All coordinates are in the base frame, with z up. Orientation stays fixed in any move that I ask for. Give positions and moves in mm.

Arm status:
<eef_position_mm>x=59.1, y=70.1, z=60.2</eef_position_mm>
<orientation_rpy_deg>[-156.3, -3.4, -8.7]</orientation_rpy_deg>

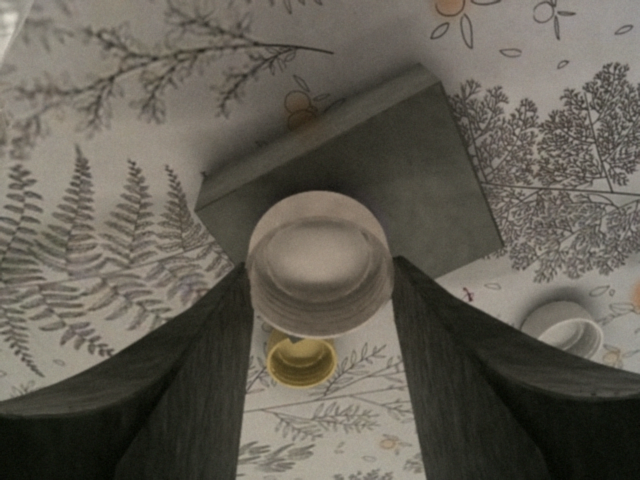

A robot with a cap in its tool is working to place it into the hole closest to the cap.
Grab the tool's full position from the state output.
x=59.1, y=70.1, z=60.2
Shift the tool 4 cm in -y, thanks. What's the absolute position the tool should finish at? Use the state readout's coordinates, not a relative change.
x=59.1, y=30.1, z=60.2
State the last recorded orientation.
[-156.3, -3.4, -8.7]
